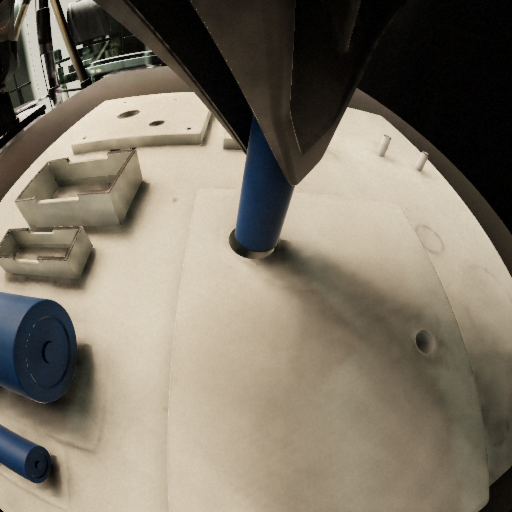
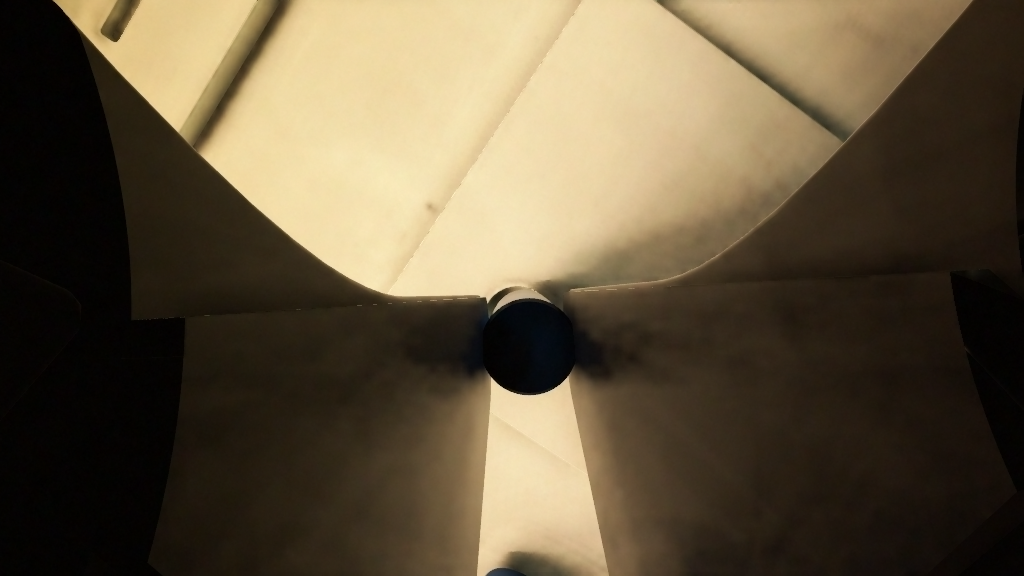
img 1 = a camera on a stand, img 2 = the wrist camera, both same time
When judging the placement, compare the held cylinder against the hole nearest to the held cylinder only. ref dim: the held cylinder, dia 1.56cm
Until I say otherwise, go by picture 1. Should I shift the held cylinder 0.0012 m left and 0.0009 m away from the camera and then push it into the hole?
No. Swing the held cylinder's tail end 3 degrees left and 5 degrees toward the camera, pivoting on its leading end. Then make that move, and slide it straight in.
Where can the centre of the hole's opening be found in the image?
[252, 240]
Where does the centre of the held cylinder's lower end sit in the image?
[256, 237]
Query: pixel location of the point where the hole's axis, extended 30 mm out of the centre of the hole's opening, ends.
[261, 169]
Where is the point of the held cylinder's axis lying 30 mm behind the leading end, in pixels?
[273, 161]
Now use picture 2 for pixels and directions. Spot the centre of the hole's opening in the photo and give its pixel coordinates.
[517, 320]
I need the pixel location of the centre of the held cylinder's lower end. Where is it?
[523, 320]
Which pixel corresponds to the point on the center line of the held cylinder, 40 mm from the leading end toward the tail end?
[527, 340]
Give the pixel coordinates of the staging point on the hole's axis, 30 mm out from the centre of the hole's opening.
[521, 347]
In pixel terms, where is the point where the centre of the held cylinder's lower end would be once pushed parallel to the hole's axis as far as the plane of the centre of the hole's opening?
[523, 319]
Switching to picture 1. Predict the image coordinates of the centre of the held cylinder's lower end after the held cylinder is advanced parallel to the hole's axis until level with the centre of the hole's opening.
[255, 242]
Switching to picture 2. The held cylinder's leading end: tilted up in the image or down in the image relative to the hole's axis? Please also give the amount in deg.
Down, 6 degrees
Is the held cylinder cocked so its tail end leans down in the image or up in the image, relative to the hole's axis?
Up
